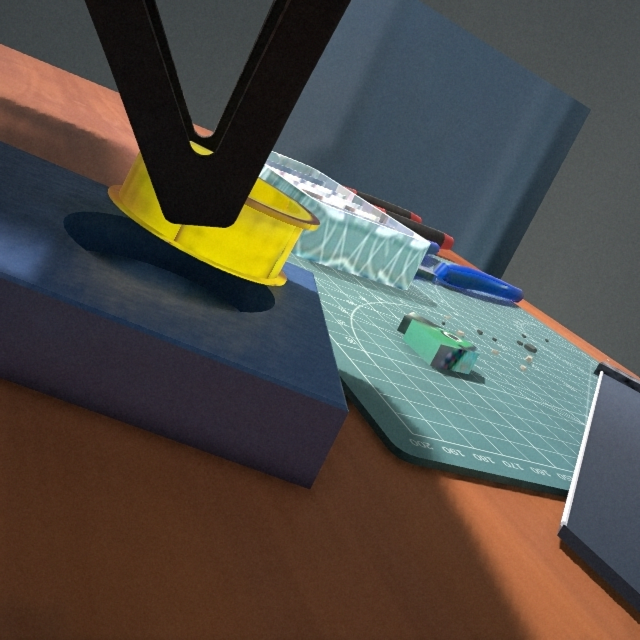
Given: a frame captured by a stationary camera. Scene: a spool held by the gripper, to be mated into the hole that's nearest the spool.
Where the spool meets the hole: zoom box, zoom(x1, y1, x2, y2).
zoom(0, 60, 380, 440)
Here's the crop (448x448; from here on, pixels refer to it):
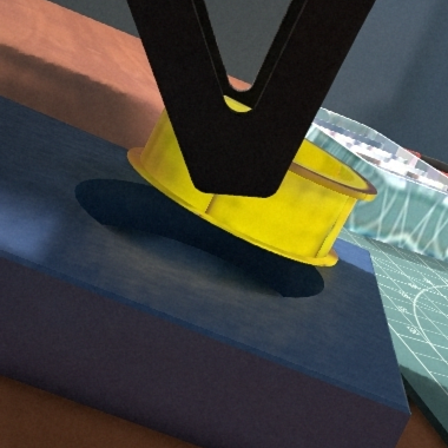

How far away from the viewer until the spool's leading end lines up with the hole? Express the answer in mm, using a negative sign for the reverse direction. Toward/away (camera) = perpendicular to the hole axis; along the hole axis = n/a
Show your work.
Lower end at (236, 206), hole at (205, 235)
Gap along the axis ≈ 4.4 mm
Pushed straight in, it lands at (228, 225)
Its miss has a component of 18.2 px away from the viewer
Scale that way ≈ 1.23 px/mm
Offset = 18.2 / 1.23 = 14.8 mm
Answer: -14.8

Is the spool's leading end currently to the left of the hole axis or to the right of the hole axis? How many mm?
3.5 mm right

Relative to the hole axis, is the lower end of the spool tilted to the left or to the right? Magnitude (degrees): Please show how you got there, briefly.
Lower end at (236, 206)
10 mm back along its center line: (257, 164)
If it were straight, that would be at (253, 163)
The difference has a component of 4.2 px to the right
At about 4.88 px/mm, that's 4.2 / 4.88 = 0.9 mm
Its top leans asin(0.9 / 10) = 5° that way, so its lower end points to the left
Answer: 5° left

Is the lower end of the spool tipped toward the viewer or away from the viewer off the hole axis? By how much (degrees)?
1° toward
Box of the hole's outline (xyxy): [75, 178, 324, 297]
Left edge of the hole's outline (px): (78, 183)
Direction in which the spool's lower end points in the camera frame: [-0.49, 0.84, 0.22]
